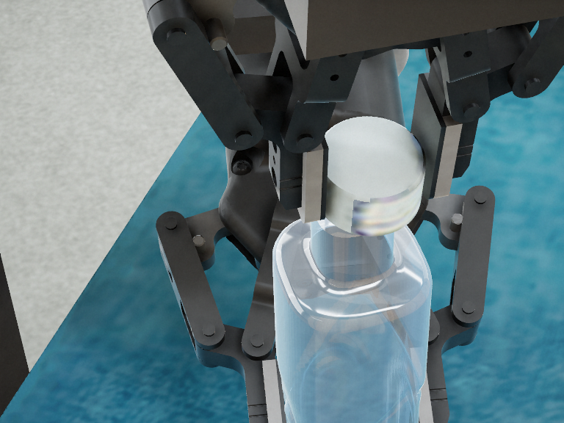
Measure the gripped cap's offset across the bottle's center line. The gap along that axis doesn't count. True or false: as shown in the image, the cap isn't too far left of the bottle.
True

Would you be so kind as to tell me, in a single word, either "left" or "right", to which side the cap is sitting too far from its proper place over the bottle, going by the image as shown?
right

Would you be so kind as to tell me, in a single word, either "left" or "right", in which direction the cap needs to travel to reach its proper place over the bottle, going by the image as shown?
left

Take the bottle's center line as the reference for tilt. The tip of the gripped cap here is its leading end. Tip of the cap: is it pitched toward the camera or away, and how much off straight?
Away, 6°

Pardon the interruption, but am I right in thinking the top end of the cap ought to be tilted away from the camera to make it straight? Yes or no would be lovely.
Yes

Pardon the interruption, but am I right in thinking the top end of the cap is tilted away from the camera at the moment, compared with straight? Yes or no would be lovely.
No

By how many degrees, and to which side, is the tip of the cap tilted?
2° to the left

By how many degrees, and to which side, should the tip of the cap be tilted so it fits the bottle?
2° to the right

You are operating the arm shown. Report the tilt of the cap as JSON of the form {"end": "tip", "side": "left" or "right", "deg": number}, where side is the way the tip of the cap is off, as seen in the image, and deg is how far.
{"end": "tip", "side": "left", "deg": 2}

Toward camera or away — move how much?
3.4 mm toward the camera.

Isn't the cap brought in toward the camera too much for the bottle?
No

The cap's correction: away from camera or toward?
Toward the camera.
